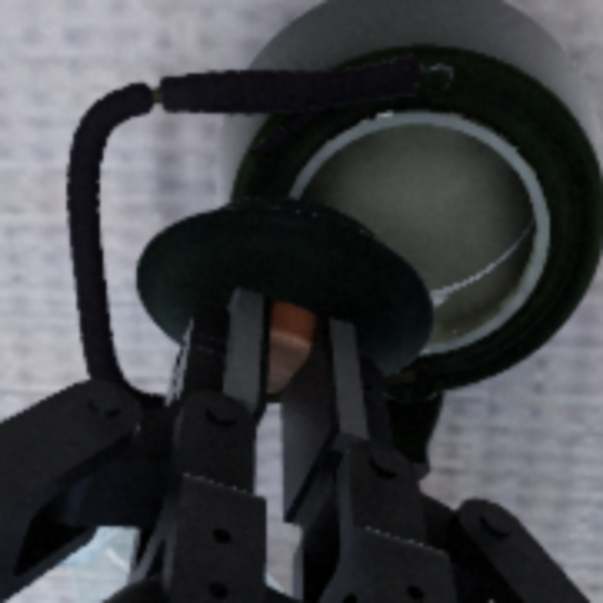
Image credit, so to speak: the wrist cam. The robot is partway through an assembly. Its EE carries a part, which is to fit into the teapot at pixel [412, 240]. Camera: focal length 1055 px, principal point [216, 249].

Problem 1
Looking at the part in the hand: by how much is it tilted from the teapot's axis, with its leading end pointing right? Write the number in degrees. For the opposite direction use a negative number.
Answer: +7

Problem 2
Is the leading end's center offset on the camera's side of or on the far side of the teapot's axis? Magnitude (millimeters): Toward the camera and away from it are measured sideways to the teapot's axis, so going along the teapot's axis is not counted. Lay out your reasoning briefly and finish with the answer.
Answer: Leading end at [291, 259], teapot at [412, 240]
Gap along the axis ≈ 17.2 mm
Pushed straight in, it lands at [295, 227]
Its miss has a component of 13.0 px towards the camera
Scale that way ≈ 4.1 px/mm
Offset = 13.0 / 4.1 = 3.2 mm
Final answer: 3.2 mm to the camera's side

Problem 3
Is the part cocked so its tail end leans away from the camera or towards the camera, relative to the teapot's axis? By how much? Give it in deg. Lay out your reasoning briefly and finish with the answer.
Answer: Leading end at [291, 259]
20 mm back along its center line: [275, 339]
If it were straight, that would be at [285, 301]
The difference has a component of 44.3 px away from the camera
At about 4.52 px/mm, that's 44.3 / 4.52 = 9.8 mm
Its tail end leans asin(9.8 / 20) = 29° that way, so its leading end points towards the camera
Final answer: 29° away

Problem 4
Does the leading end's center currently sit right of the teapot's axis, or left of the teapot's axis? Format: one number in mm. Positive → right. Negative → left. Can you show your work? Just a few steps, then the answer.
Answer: Leading end at [291, 259], teapot at [412, 240]
Gap along the axis ≈ 17.2 mm
Pushed straight in, it lands at [295, 227]
Its miss has a component of 117.5 px left
Scale that way ≈ 4.5 px/mm
Offset = 117.5 / 4.5 = 26.1 mm
Final answer: -26.1

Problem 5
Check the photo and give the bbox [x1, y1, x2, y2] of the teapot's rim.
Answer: [292, 124, 538, 346]

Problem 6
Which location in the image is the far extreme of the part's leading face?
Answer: [302, 314]

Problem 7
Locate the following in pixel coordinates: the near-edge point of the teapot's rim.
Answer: [415, 123]

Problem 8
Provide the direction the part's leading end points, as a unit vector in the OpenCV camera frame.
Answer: [0.20, -0.80, 0.57]

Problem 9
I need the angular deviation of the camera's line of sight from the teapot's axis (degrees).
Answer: 24
